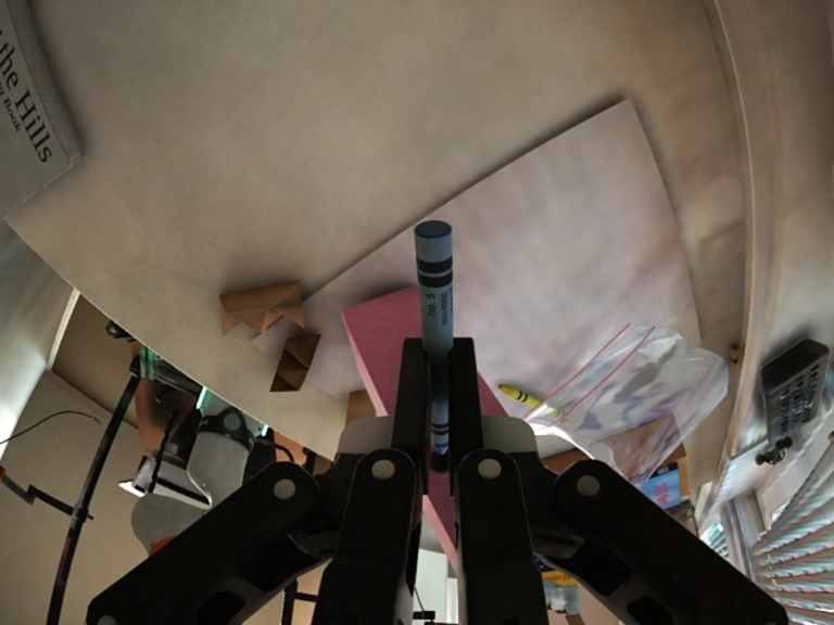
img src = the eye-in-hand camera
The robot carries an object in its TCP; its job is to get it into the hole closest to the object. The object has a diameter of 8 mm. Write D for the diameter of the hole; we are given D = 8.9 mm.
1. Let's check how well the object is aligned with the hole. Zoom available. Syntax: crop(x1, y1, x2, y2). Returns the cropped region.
crop(400, 370, 510, 480)
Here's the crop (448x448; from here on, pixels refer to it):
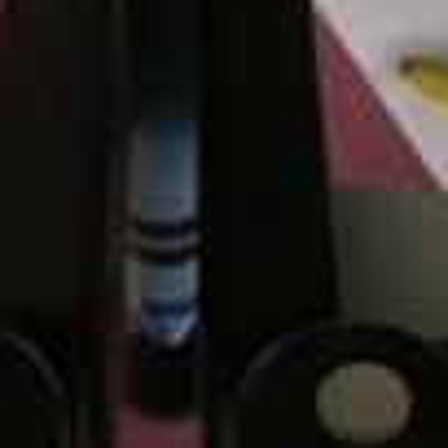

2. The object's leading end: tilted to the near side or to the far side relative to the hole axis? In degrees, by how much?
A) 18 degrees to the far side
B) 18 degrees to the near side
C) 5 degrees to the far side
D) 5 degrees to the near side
D

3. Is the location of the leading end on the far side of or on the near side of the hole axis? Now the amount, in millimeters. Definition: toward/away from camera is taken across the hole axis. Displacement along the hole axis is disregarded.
near side, 0.2 mm
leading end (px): [169, 335]
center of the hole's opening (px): [168, 372]
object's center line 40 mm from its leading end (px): [161, 65]
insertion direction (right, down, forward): [0.07, 0.70, 0.71]
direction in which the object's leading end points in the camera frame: [0.06, 0.77, 0.64]
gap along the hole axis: 9.4 mm
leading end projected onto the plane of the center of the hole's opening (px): [170, 373]
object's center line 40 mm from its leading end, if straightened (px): [162, 107]
